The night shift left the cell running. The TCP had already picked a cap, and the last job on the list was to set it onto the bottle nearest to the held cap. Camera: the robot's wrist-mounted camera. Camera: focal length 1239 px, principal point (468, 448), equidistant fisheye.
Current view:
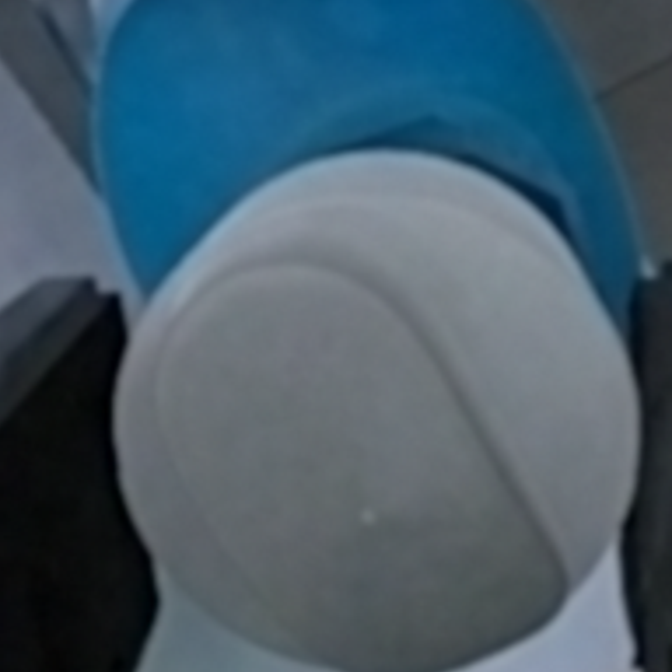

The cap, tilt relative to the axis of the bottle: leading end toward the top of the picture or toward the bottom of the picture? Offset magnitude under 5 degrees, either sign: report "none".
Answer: none

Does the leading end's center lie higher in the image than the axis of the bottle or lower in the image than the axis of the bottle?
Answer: Lower

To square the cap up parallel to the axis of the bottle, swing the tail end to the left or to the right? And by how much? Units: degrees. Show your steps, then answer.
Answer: Leading end at (384, 368)
20 mm back along its center line: (370, 482)
If it were straight, that would be at (460, 484)
The difference has a component of 86.9 px to the left
At about 17.0 px/mm, that's 86.9 / 17.0 = 5.1 mm
Its tail end leans asin(5.1 / 20) = 15° that way, so its leading end points to the right
=> Right, 15 degrees

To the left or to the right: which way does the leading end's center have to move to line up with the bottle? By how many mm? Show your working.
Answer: Leading end at (384, 368), bottle at (455, 293)
Gap along the axis ≈ 13.5 mm
Pushed straight on, it lands at (348, 313)
Its miss has a component of 107.3 px to the left
Scale that way ≈ 11.8 px/mm
Offset = 107.3 / 11.8 = 9.1 mm
=> Right, 9.1 mm
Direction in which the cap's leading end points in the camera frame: [-0.02, -0.39, 0.92]
